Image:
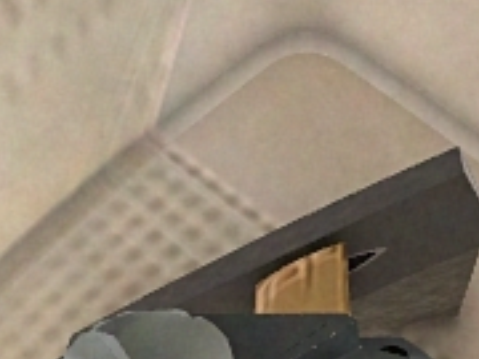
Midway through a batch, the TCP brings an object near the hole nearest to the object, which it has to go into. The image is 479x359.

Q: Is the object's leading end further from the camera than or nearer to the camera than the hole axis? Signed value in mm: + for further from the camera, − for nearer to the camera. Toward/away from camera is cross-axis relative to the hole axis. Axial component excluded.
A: -6.0

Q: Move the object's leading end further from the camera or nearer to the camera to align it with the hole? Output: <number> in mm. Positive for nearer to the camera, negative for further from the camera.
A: -6.0
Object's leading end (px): (300, 263)
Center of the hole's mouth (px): (329, 272)
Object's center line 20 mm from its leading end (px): (300, 301)
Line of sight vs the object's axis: 35 degrees
